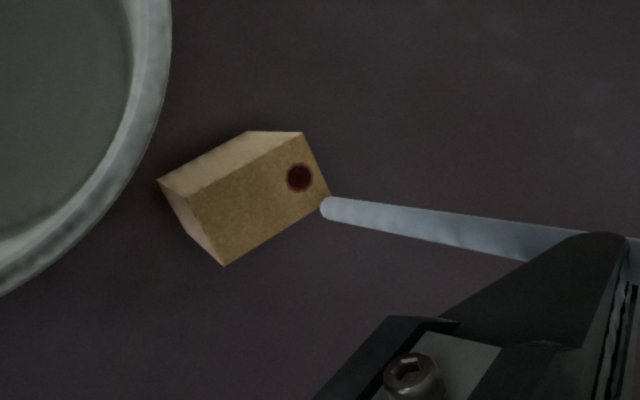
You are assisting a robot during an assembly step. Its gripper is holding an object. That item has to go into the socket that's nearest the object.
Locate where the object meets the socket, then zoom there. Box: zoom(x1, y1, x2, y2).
zoom(250, 140, 380, 270)
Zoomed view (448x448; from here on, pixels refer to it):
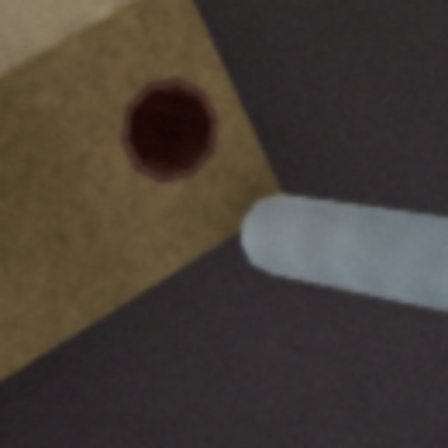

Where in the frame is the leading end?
[270, 233]

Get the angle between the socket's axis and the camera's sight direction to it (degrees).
24

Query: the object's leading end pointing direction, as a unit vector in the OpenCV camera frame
[-0.51, -0.08, 0.86]

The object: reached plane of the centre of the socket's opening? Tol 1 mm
Yes

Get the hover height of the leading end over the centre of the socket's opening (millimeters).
1

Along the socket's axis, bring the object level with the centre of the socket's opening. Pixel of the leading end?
[265, 231]

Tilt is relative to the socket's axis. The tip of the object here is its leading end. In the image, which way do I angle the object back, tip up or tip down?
Tip up

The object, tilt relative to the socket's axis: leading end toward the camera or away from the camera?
Toward

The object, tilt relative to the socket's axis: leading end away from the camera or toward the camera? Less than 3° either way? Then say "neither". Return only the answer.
Toward

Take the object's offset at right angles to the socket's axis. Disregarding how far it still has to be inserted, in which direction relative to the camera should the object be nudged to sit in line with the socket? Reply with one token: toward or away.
toward

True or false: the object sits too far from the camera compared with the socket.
True

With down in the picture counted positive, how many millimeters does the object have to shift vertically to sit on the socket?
-6 mm

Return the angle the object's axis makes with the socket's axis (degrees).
6
